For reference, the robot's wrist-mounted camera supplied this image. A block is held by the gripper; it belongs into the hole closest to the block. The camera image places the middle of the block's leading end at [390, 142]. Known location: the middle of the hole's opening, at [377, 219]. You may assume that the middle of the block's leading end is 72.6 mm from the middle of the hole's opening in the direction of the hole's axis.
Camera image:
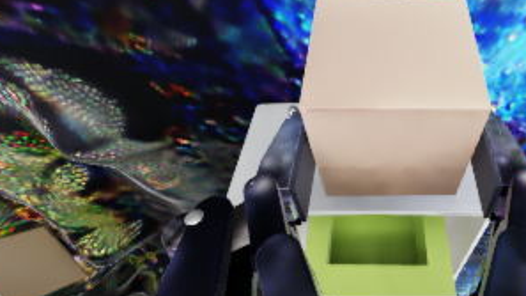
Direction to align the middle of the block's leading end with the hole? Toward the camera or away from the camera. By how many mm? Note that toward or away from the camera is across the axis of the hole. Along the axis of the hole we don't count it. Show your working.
Leading end at [390, 142], hole at [377, 219]
Gap along the axis ≈ 72.6 mm
Pushed straight in, it lands at [377, 219]
Its miss has a component of 0.6 px away from the camera
Scale that way ≈ 1.32 px/mm
Offset = 0.6 / 1.32 = 0.5 mm
Answer: toward, 0.5 mm

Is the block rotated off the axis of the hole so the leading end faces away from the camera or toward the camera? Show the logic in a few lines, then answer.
Leading end at [390, 142]
50 mm back along its center line: [393, 62]
If it were straight, that would be at [405, 51]
The difference has a component of 11.3 px toward the camera
At about 1.46 px/mm, that's 11.3 / 1.46 = 7.7 mm
Its tail end leans asin(7.7 / 50) = 9° that way, so its leading end points away from the camera
Answer: away

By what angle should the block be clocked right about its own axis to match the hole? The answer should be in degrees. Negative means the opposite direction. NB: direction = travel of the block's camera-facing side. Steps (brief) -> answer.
Across its leading end, its midline runs from [330, 142] to [448, 142]
Matched to the hole, that would run from [330, 142] to [448, 142]
So it's rolled about 0°
Answer: 0
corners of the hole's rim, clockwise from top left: [334, 180], [419, 183], [428, 265], [326, 264]
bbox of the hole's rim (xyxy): [326, 180, 428, 265]
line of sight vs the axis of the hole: 31°
